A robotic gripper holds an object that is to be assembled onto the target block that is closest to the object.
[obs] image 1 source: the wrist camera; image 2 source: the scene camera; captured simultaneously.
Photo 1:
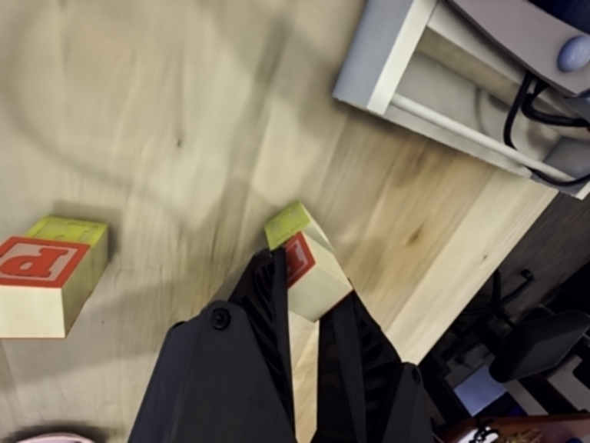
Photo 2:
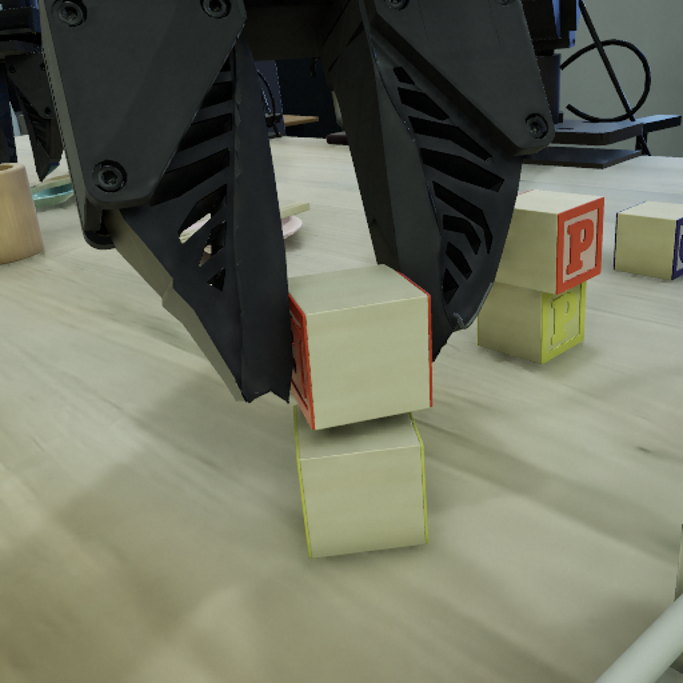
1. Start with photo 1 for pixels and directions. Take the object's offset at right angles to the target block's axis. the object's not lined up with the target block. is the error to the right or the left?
to the left

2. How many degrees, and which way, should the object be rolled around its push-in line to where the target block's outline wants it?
11° clockwise.

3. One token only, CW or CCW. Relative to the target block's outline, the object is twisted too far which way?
CCW

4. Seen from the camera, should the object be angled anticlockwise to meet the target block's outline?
No

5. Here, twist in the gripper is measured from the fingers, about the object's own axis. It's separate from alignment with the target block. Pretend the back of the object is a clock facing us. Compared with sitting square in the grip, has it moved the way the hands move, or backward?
It has moved the way the hands move, 8°.

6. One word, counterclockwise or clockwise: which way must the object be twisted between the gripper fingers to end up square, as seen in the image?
counterclockwise

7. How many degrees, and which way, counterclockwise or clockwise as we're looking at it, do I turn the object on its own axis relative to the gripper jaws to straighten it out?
8 degrees counterclockwise
